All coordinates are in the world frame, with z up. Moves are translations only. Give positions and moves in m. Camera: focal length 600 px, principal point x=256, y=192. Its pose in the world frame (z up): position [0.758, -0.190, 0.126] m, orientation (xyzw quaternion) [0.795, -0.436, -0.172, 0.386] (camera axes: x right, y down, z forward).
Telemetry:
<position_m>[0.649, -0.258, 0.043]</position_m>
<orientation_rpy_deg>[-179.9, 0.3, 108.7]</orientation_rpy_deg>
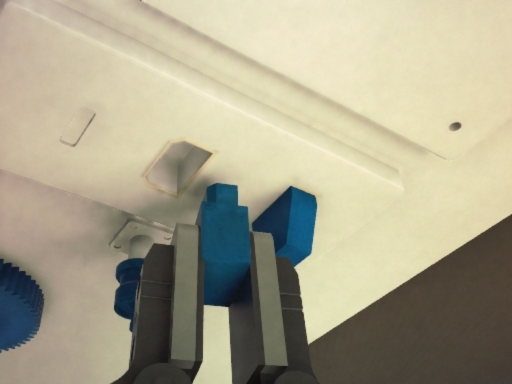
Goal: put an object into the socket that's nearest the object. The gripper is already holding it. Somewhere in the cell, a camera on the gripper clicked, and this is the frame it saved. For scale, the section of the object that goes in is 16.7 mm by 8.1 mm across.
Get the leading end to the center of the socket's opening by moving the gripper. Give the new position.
[0.650, -0.245, 0.036]
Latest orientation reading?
[-179.9, 0.3, 108.7]
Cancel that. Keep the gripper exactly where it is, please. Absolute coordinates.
[0.649, -0.258, 0.043]
